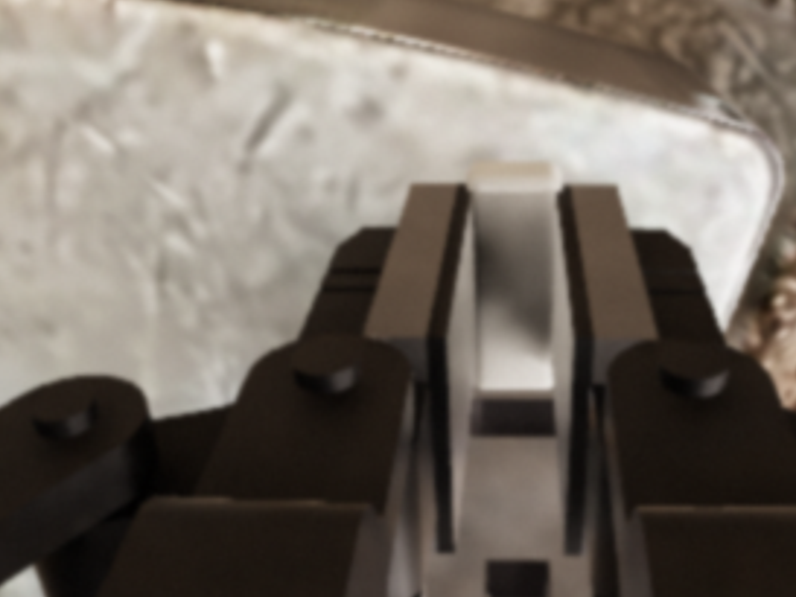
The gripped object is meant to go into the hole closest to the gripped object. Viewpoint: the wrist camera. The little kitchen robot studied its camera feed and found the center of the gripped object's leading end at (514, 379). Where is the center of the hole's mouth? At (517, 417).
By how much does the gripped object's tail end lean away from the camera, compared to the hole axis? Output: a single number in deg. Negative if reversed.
-8

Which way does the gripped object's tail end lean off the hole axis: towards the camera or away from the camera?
towards

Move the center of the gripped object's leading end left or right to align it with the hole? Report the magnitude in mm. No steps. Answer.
0.5 mm right

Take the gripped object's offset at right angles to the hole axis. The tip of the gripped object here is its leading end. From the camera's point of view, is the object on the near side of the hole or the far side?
The near side.

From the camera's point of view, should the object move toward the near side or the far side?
Toward the far side.

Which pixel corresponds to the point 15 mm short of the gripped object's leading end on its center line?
(514, 273)

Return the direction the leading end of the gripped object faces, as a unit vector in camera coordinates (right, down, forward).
[0.04, 0.77, 0.64]

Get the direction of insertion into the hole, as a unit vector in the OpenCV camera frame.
[0.03, 0.85, 0.53]

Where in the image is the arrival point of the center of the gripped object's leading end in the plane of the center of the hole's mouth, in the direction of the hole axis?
(514, 454)

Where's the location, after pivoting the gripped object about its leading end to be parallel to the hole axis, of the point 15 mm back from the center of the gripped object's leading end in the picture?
(514, 264)
